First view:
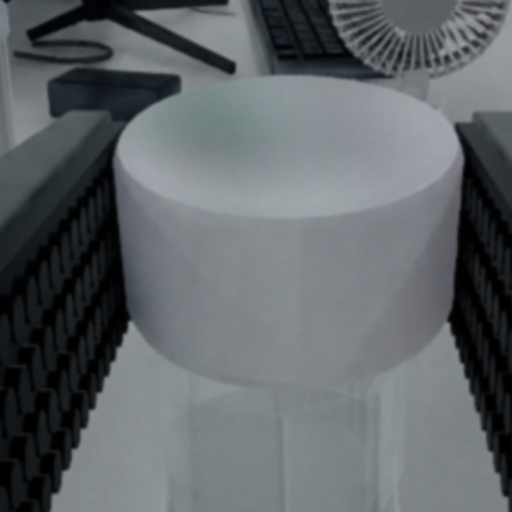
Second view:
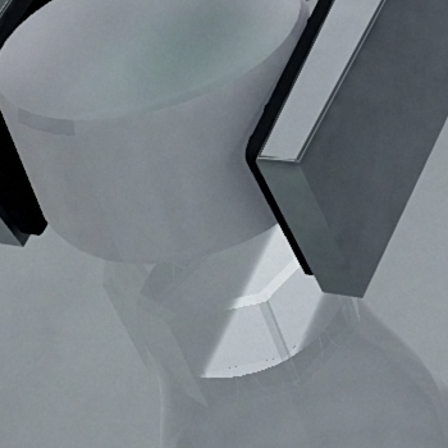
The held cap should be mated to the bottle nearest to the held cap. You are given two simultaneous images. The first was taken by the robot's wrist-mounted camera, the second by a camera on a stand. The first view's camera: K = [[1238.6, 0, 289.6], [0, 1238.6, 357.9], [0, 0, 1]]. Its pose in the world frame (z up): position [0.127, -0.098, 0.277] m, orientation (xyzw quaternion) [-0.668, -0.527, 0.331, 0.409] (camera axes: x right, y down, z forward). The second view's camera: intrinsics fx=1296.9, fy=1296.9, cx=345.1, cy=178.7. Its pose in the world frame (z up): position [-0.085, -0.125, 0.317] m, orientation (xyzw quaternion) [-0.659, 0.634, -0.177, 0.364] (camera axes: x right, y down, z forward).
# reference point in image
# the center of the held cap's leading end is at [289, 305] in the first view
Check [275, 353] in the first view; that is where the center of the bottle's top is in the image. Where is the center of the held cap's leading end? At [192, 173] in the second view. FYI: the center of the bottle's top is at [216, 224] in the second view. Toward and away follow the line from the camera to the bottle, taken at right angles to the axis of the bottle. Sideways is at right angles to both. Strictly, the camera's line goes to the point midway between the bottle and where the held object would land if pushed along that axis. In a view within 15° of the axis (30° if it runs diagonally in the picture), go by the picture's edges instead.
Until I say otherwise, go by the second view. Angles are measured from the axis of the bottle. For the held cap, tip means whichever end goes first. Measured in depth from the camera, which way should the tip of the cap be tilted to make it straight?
Away from the camera
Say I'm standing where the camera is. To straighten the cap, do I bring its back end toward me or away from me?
Toward
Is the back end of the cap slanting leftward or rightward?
It slants rightward.
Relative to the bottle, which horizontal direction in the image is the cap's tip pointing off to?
Left
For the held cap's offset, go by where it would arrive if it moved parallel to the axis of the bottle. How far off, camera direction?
2 mm too far from the camera.
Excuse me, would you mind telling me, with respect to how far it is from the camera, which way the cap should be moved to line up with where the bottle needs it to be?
Nearer the camera
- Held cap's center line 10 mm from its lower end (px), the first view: [288, 218]
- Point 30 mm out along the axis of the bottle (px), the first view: [270, 72]
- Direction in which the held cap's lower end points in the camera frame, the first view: [0.01, 0.83, 0.56]
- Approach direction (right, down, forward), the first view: [0.01, 0.89, 0.45]
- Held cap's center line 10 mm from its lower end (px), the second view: [168, 98]
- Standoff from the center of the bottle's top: 6 mm
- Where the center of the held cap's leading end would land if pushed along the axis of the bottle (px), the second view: [210, 212]
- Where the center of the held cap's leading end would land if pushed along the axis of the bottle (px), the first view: [290, 360]
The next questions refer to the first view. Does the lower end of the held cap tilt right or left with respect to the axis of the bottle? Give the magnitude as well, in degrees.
0.2° left
